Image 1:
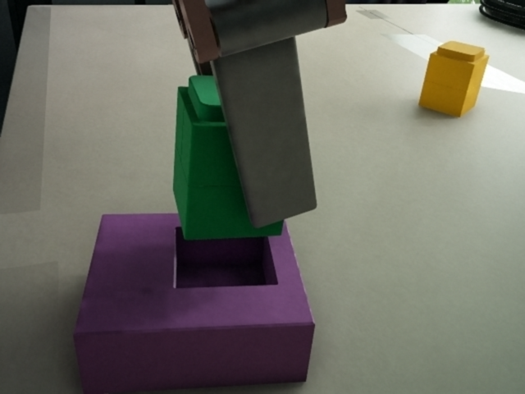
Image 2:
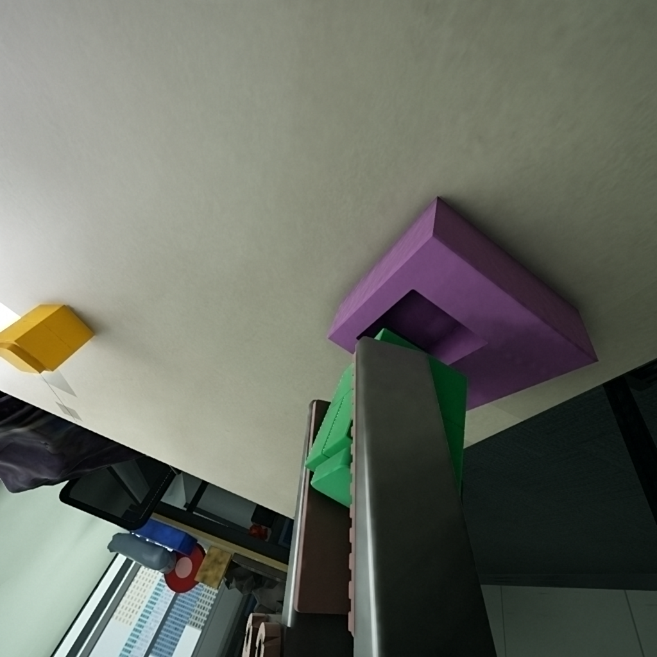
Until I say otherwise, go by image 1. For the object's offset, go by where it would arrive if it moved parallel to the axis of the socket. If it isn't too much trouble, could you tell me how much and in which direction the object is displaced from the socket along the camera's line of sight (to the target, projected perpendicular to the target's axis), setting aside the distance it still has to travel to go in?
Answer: 6.4 mm away from the camera

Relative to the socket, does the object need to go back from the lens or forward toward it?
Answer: Forward toward the lens, 6.4 mm.

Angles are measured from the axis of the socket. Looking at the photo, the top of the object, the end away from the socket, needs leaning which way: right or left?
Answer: left

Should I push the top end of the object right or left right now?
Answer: Left

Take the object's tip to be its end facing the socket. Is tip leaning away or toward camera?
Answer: toward

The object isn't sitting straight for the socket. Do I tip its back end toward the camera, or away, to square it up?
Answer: Toward

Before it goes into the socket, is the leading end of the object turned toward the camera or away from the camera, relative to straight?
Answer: toward

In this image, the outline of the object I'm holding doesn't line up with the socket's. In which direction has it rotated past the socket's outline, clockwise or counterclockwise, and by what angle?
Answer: Counterclockwise, 8°.

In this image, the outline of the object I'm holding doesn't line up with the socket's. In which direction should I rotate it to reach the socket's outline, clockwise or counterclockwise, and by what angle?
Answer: Clockwise, 8°.

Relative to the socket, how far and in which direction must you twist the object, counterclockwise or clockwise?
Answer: Twist it 8° clockwise.
